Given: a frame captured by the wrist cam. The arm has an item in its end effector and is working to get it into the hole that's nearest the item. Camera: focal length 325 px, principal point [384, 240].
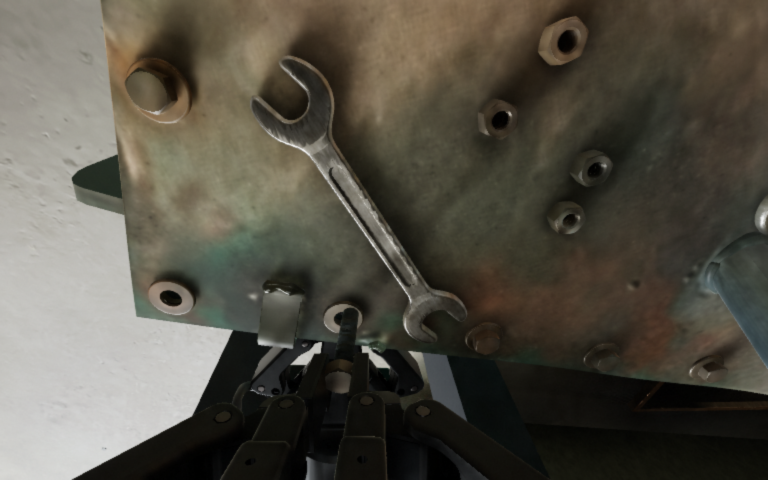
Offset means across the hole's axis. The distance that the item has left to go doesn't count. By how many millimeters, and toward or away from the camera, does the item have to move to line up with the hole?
7.0 mm away from the camera.
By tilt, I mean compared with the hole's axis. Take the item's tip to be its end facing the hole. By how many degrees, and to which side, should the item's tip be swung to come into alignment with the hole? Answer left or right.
5 degrees, left
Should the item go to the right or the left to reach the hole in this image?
The left
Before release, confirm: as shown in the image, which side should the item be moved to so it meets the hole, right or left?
Left
